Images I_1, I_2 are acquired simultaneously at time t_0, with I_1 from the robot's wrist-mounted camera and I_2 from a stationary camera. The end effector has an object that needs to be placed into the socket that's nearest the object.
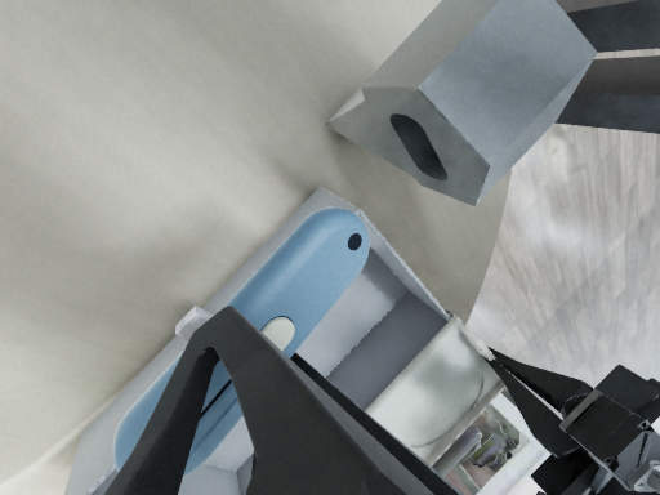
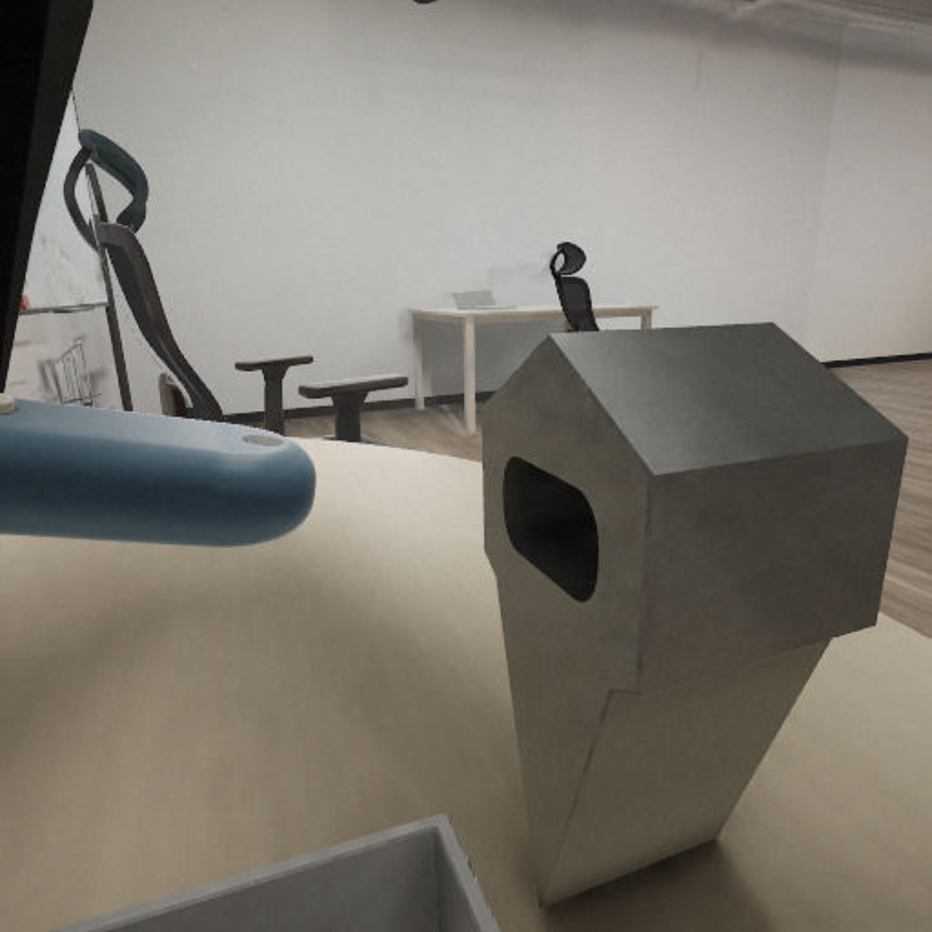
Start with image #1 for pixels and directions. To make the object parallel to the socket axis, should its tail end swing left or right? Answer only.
Left

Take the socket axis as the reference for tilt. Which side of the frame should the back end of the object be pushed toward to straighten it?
Left

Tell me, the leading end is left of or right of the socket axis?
Right

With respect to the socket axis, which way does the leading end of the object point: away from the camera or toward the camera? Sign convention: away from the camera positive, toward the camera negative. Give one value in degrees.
13.2

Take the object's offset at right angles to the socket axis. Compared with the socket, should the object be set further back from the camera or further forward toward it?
Further back

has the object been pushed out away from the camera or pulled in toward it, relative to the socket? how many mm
pulled in toward the camera, 11.8 mm
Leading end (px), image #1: (357, 219)
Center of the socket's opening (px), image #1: (419, 149)
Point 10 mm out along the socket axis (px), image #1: (402, 167)
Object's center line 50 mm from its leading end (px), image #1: (265, 325)
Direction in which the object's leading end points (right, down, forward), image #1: [0.64, -0.74, 0.22]
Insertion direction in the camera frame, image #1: [0.69, -0.73, -0.01]
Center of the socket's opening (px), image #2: (544, 523)
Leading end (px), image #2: (315, 489)
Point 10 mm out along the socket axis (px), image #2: (493, 531)
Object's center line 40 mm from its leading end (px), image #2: (37, 462)
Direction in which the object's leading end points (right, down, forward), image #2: [0.95, 0.11, 0.30]
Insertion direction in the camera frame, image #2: [0.93, -0.12, 0.34]
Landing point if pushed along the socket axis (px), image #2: (528, 461)
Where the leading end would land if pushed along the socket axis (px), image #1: (430, 141)

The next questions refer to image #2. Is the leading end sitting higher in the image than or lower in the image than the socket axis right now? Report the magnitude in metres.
Higher, 0.0117 m

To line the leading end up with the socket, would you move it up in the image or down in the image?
Down
